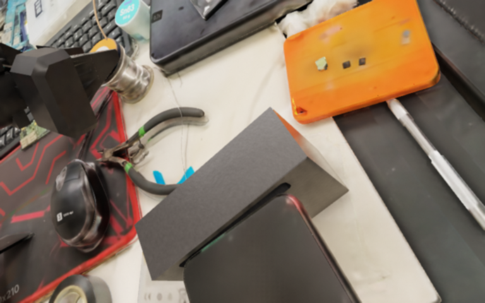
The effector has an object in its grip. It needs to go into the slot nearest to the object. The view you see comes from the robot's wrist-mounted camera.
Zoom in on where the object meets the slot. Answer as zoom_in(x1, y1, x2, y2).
zoom_in(120, 110, 310, 300)
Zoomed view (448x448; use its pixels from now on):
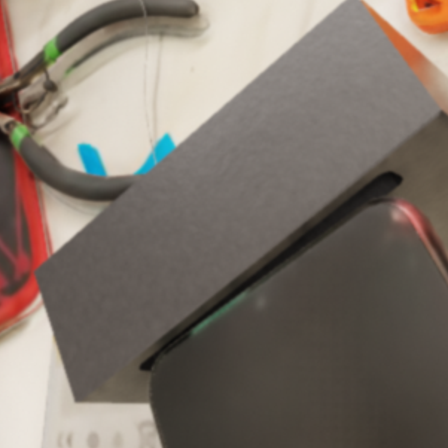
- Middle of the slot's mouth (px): (266, 277)
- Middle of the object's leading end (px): (269, 279)
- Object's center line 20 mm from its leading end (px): (302, 356)
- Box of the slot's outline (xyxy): [139, 171, 401, 371]
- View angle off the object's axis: 62 degrees
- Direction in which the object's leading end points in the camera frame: [-0.37, -0.69, 0.62]
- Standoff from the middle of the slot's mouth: 2.3 mm
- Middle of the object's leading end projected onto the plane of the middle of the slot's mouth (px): (265, 271)
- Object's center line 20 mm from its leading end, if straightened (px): (308, 356)
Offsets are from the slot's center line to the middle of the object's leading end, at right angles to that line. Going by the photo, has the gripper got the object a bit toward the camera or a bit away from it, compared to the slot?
A bit toward the camera, 3.4 mm.
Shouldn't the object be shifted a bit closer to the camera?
No
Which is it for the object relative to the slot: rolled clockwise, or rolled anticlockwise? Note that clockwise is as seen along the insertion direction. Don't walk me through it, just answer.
Clockwise
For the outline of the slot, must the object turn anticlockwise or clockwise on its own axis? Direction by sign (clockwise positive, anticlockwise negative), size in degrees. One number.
-2
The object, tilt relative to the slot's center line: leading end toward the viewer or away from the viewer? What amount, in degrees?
Away, 5 degrees
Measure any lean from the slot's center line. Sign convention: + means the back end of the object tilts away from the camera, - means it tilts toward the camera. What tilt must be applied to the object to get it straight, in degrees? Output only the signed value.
+5
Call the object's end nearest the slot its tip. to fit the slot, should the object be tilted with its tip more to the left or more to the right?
left
